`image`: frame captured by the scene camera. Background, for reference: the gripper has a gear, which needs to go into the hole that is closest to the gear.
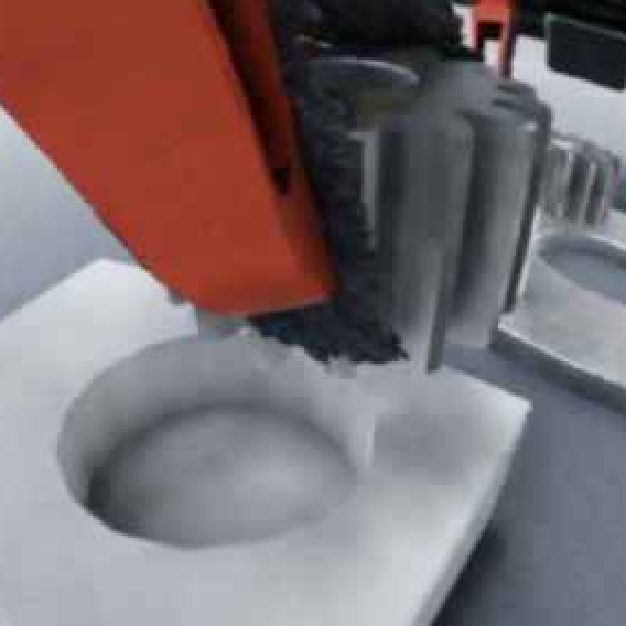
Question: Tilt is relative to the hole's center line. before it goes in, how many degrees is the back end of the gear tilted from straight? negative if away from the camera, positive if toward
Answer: +4°

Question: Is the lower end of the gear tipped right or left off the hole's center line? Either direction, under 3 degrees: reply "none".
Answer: none

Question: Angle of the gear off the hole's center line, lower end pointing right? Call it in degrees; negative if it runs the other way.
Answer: +2

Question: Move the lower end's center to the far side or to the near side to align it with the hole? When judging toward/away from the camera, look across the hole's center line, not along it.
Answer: near side

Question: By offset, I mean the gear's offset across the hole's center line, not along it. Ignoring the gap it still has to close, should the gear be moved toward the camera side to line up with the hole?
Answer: Yes
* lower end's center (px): (340, 269)
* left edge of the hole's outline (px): (59, 425)
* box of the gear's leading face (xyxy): [168, 199, 513, 383]
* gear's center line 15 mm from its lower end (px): (340, 158)
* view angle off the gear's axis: 59 degrees
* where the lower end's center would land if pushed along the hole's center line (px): (334, 389)
